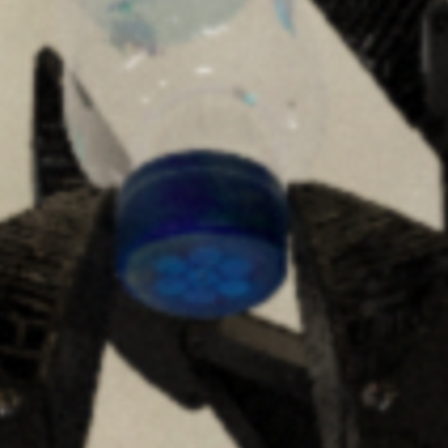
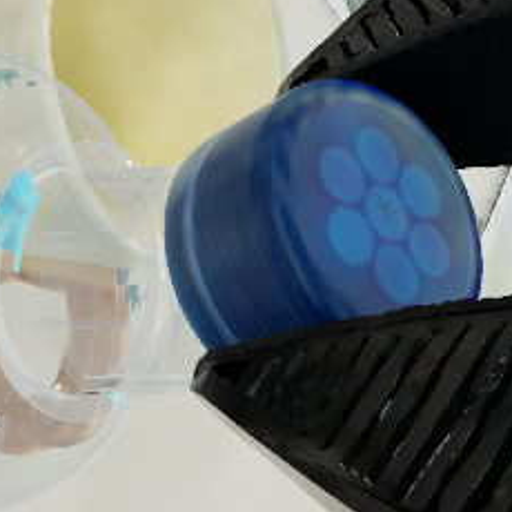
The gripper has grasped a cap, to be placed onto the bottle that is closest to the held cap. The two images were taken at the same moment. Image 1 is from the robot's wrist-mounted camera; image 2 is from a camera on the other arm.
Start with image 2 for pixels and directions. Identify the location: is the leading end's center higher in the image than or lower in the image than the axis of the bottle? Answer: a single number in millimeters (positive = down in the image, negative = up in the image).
-1.3
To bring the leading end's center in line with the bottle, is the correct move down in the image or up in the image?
Down
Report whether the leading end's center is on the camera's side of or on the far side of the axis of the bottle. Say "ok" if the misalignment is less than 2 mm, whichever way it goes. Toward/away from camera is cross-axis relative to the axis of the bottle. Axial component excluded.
Far side
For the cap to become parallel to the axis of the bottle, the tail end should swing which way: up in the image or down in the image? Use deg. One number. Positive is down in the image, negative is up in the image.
+17.0
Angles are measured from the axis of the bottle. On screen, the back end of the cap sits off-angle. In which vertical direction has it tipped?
Up
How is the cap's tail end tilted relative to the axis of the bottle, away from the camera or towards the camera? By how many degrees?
Towards, 13.0°
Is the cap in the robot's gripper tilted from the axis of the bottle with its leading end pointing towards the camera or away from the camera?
Away
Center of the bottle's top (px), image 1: (218, 192)
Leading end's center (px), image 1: (202, 202)
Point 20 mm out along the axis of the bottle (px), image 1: (232, 252)
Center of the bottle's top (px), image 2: (196, 279)
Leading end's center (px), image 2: (281, 265)
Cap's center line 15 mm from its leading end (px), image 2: (376, 218)
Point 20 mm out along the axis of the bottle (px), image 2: (353, 276)
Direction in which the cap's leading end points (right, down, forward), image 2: [-0.67, 0.31, 0.68]
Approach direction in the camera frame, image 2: [-0.85, 0.02, 0.53]
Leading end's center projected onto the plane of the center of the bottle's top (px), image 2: (223, 266)
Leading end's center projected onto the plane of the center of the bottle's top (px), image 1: (198, 180)
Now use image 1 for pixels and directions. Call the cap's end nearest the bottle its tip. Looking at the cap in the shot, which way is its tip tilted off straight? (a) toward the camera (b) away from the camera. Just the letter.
a
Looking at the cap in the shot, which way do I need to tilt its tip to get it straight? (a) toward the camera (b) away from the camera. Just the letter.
b
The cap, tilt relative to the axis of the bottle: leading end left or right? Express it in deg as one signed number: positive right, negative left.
+9.5
